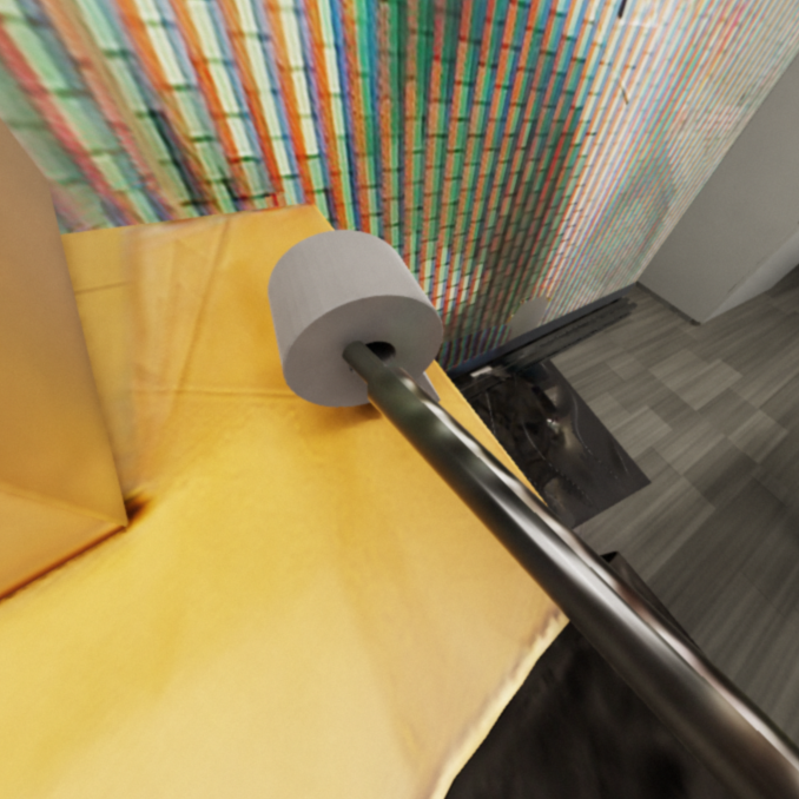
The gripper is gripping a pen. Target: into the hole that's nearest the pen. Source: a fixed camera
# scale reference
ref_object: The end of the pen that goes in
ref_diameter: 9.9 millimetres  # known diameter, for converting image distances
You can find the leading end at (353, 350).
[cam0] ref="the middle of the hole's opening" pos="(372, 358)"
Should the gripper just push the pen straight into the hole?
No. Swing the pen's tail end 17.8° left, pivoting on its leading end. Shift the pen 4 mm right and 8 mm away from the camera. Then push it straight in.
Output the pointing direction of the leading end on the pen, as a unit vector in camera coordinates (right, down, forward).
[-0.70, -0.58, 0.43]
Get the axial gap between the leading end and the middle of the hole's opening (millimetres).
2 mm
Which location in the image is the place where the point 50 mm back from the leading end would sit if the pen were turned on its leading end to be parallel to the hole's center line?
(445, 587)
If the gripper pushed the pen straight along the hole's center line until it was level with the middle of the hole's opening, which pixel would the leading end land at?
(351, 346)
